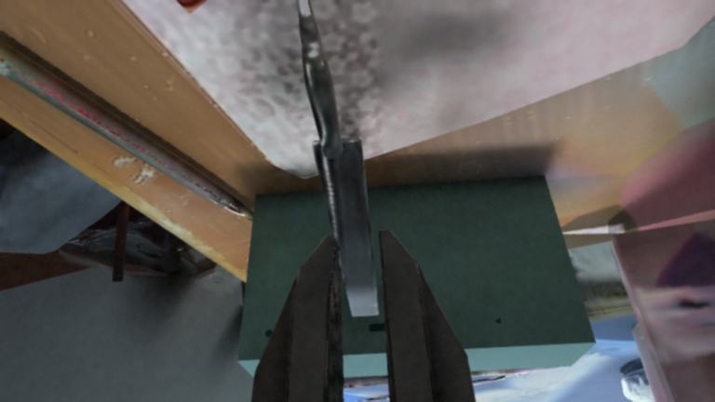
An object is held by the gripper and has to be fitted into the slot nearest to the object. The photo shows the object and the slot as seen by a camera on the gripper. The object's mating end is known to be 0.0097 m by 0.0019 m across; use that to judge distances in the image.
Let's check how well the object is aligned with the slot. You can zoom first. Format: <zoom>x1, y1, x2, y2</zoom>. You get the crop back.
<zoom>340, 250, 450, 360</zoom>
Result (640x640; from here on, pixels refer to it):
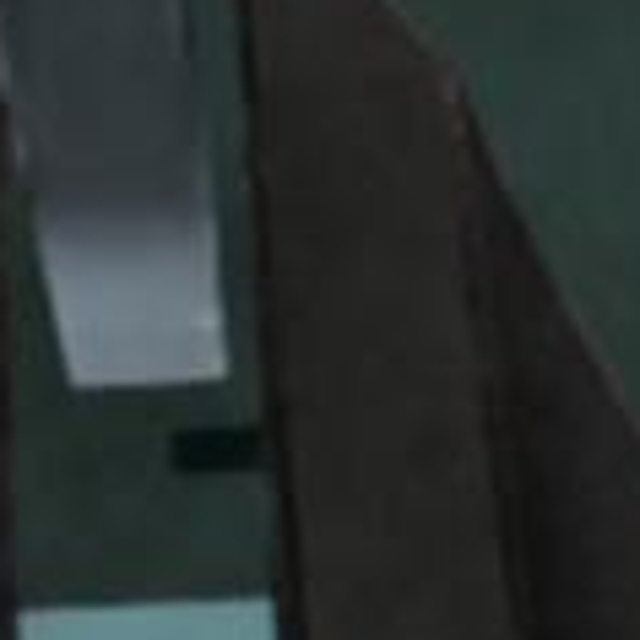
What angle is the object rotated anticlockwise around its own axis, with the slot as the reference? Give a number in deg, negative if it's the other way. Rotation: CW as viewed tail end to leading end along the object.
0.0
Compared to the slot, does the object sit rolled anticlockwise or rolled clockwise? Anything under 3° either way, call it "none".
none
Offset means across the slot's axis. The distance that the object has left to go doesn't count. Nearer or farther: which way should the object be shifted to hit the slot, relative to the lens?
Nearer
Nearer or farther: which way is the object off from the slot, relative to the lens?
Farther
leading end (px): [149, 370]
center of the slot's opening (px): [249, 448]
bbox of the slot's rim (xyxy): [166, 422, 332, 474]
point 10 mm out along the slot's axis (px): [244, 393]
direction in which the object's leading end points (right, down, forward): [0.07, 0.54, 0.84]
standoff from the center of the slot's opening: 11 mm
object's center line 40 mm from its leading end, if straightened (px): [102, 81]
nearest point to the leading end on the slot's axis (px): [244, 389]
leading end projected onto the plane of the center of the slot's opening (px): [159, 430]
